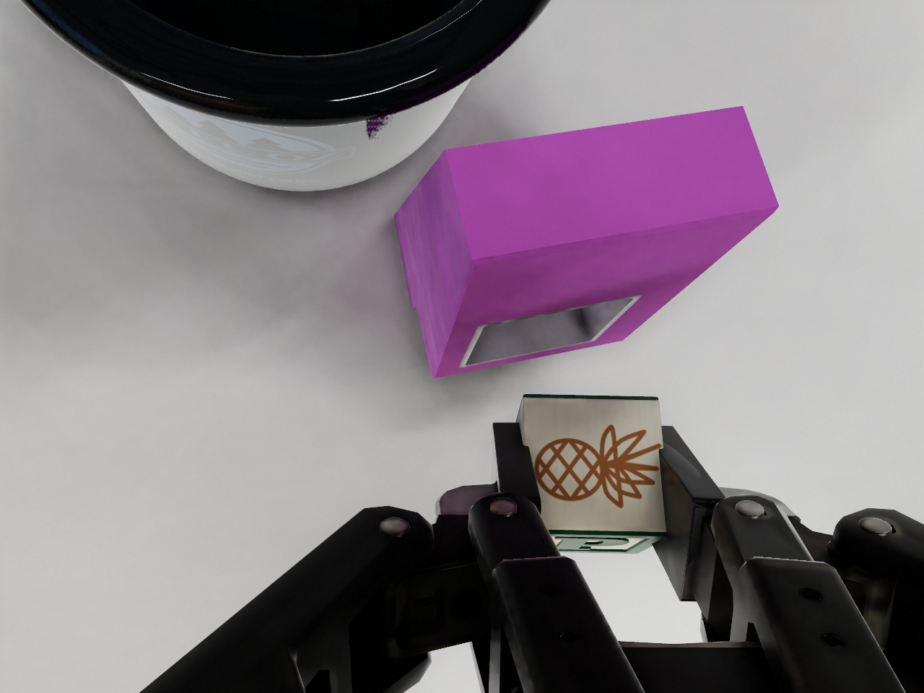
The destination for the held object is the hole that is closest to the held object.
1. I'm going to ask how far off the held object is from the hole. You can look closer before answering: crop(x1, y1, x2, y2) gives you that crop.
crop(360, 200, 720, 560)
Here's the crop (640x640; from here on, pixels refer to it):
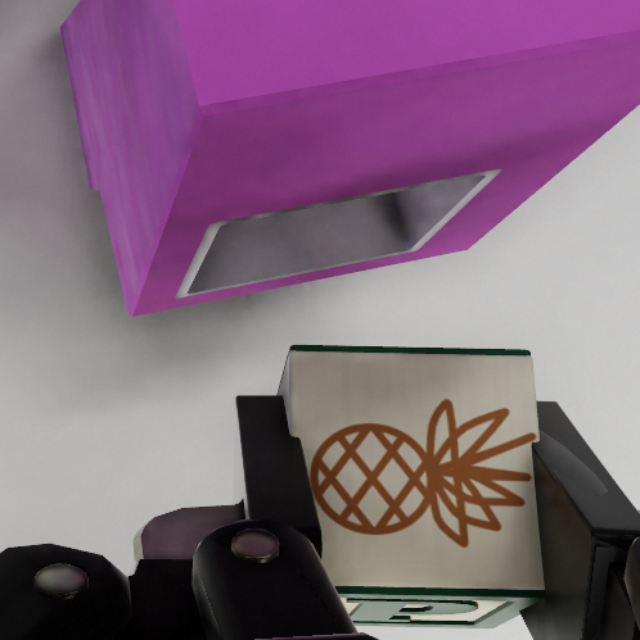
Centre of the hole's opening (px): [325, 238]
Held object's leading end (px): [392, 381]
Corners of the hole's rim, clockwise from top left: [220, 225], [487, 174], [409, 250], [186, 294]
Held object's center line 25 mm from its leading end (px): [400, 575]
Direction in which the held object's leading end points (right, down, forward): [0.02, -0.93, 0.38]
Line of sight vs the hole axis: 77°
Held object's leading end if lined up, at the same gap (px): [364, 384]
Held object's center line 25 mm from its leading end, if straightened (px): [443, 572]
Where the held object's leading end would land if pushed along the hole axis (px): [353, 239]

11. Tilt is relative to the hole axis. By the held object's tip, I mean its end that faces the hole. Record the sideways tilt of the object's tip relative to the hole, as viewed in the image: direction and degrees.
Right, 12°

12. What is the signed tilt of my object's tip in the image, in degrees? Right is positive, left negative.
12°

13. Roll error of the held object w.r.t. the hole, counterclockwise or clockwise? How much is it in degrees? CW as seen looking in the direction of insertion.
Counterclockwise, 5°

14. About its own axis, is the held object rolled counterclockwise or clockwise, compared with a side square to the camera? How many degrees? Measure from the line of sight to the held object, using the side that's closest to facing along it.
Clockwise, 10°

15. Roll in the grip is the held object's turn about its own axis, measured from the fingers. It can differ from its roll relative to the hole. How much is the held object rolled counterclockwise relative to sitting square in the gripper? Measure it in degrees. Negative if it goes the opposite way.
0

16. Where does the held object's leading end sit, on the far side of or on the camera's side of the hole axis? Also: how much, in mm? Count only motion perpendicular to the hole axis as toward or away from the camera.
Far side, 4.8 mm

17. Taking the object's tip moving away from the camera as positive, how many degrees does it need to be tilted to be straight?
-11°
